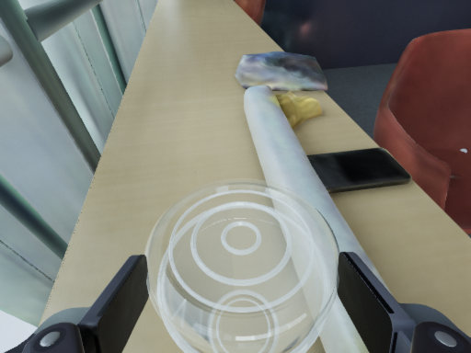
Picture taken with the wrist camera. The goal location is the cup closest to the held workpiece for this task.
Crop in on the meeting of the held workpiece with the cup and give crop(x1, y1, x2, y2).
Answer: crop(100, 63, 390, 353)
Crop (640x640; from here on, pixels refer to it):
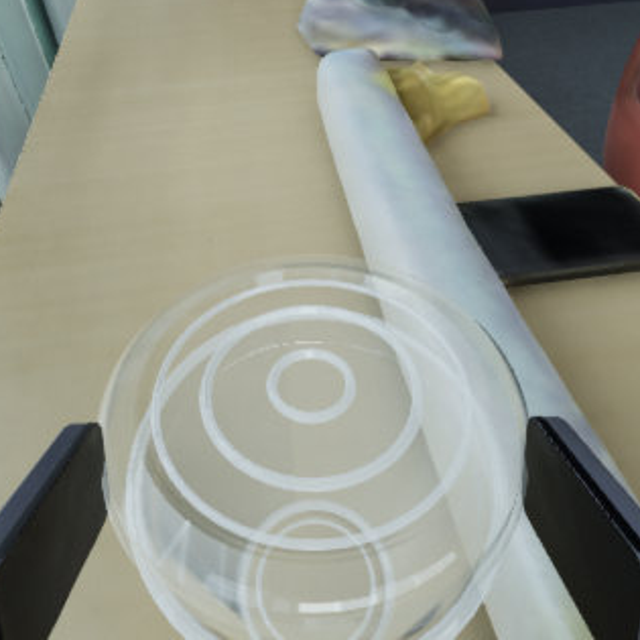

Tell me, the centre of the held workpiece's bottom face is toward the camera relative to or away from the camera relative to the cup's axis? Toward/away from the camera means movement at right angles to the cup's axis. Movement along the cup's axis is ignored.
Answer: away

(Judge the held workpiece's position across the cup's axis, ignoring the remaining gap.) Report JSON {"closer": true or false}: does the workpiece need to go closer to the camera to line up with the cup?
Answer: {"closer": true}

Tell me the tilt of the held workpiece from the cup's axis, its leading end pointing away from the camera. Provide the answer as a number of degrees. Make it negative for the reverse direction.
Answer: -6.2

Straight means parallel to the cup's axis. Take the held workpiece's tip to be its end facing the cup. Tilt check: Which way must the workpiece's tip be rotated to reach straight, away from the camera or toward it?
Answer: The tip must be rotated 6.2° away from the camera.

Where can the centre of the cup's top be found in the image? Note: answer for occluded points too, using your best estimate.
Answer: [315, 449]

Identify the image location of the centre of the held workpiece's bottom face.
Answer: [311, 405]

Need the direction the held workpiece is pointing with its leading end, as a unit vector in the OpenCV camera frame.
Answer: [0.02, 0.79, 0.61]

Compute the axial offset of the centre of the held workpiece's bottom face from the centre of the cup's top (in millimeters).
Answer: 13.7 mm

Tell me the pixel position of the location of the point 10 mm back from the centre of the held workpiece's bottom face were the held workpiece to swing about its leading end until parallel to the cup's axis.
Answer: [311, 382]

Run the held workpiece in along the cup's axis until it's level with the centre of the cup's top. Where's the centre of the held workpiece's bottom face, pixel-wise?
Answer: [312, 432]
